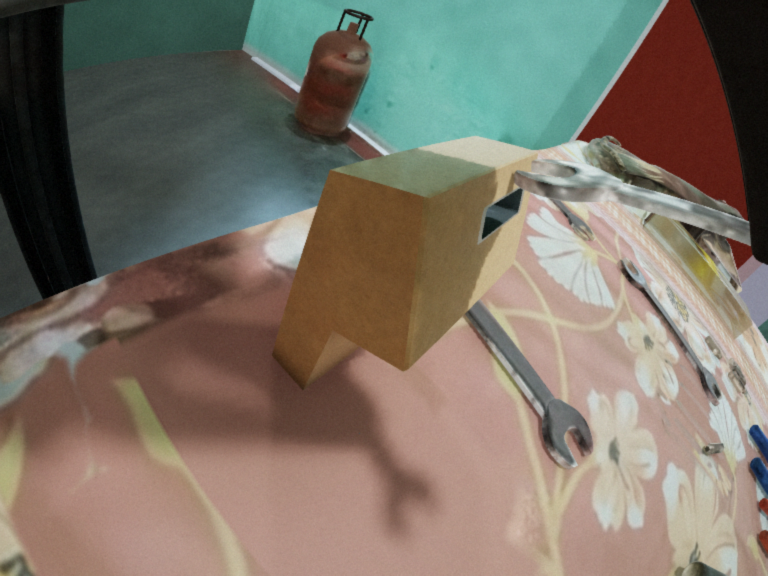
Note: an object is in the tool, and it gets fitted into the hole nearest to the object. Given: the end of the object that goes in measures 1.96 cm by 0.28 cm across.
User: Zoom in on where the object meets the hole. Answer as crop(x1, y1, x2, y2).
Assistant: crop(408, 30, 768, 390)
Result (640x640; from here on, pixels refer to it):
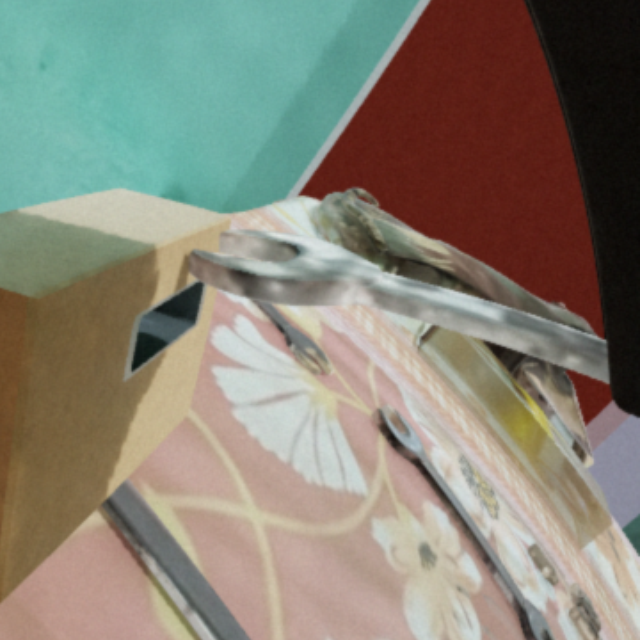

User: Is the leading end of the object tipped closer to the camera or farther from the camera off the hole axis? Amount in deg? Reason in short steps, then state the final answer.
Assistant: If it were straight, the object would be seen about 75° from end-on
It's seen about 66° from end-on
Its rear end leans 75 - 66 = 9° closer to the camera, so its leading end points farther from the camera
=> 9° farther

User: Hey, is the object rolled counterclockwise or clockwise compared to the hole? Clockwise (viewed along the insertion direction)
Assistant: Counterclockwise

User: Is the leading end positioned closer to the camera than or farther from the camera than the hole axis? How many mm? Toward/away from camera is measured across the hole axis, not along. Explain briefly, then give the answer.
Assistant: Leading end at (206, 249), hole at (171, 320)
Gap along the axis ≈ 3.5 mm
Pushed straight in, it lands at (179, 241)
Its miss has a component of 14.2 px closer to the camera
Scale that way ≈ 2.3 px/mm
Offset = 14.2 / 2.3 = 6.2 mm
=> 6.2 mm closer

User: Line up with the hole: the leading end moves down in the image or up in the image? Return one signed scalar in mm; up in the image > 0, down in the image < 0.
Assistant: -9.9

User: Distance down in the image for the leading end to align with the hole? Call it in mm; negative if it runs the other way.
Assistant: 9.9

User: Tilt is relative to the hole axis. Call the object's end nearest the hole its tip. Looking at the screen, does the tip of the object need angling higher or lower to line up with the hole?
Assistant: Higher

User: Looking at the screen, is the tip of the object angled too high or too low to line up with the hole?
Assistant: Too low

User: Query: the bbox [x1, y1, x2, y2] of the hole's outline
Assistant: [129, 277, 205, 374]

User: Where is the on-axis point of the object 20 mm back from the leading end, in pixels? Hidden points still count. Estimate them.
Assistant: (367, 285)

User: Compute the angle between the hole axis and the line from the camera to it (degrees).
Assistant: 74

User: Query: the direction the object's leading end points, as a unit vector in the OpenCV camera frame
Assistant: [-0.71, -0.32, 0.63]
